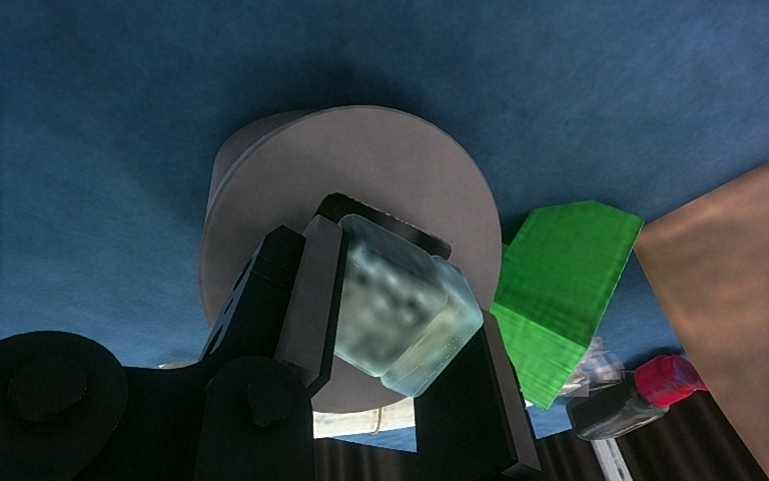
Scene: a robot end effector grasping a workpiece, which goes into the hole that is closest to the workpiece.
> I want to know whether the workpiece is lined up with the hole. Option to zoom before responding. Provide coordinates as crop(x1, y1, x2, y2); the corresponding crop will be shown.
crop(220, 140, 520, 440)
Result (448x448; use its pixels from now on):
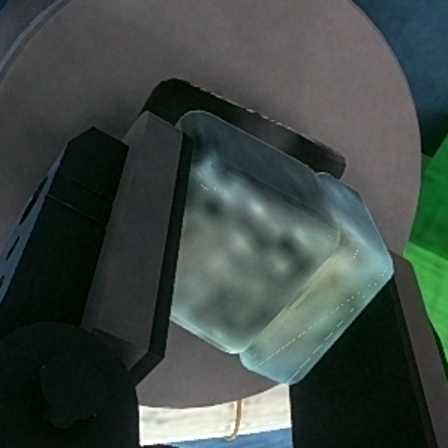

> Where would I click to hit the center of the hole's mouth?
(222, 192)

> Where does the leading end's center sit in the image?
(236, 203)

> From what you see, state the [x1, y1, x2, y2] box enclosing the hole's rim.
[94, 80, 346, 302]

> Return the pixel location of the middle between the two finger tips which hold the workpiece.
(244, 259)

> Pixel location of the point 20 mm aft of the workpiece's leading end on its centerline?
(253, 278)

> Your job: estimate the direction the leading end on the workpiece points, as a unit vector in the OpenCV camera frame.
[-0.12, -0.41, 0.90]

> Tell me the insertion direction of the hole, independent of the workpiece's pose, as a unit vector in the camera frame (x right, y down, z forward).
[-0.34, -0.18, 0.92]

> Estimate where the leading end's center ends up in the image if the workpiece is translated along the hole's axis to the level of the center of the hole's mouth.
(223, 193)

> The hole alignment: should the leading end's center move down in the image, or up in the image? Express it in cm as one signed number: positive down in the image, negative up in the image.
-0.01

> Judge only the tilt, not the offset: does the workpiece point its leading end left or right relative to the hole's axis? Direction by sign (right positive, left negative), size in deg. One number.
+12

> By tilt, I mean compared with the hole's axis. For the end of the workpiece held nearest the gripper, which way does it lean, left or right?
left

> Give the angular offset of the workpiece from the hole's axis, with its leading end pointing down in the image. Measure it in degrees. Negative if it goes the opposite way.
-13

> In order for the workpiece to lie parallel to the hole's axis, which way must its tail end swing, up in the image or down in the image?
Up

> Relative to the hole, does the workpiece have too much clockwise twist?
Yes.

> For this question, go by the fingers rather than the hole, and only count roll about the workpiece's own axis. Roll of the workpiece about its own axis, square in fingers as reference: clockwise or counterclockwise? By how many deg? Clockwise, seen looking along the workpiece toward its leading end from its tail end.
Clockwise, 1°
